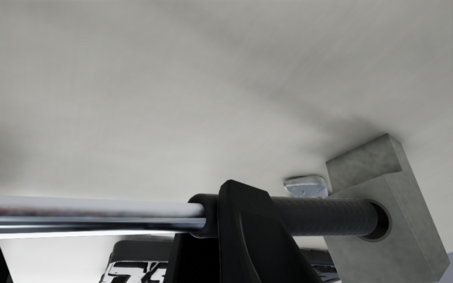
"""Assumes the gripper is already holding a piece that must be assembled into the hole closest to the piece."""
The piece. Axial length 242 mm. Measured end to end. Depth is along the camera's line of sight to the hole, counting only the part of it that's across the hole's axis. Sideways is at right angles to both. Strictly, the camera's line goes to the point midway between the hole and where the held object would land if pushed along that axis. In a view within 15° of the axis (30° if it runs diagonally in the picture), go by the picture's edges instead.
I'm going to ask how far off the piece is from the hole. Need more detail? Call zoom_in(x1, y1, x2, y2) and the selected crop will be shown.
zoom_in(280, 163, 400, 283)
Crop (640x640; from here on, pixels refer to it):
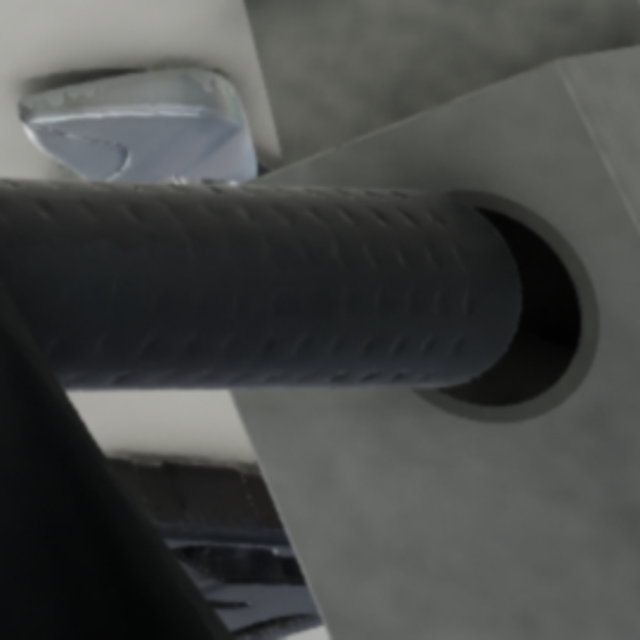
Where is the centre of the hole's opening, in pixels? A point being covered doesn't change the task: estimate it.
(474, 305)
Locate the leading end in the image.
(430, 287)
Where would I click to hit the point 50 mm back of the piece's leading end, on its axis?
(199, 284)
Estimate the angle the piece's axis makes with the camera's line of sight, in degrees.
25.0°
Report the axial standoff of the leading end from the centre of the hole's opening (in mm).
5.0 mm
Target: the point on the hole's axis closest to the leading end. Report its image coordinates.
(459, 312)
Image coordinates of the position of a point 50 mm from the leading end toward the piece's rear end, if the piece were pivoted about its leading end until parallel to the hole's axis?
(239, 365)
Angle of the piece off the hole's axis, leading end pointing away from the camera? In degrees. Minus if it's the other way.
-0.5
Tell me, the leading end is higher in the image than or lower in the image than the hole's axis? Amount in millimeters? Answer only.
higher, 3.7 mm
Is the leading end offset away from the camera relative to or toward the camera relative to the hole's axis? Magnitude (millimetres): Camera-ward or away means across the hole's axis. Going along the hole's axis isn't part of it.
away, 1.7 mm
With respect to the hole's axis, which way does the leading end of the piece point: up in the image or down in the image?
down
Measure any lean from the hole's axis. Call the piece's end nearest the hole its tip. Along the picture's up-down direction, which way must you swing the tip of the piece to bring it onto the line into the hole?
Upward
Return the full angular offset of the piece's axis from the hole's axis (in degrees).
9.6°
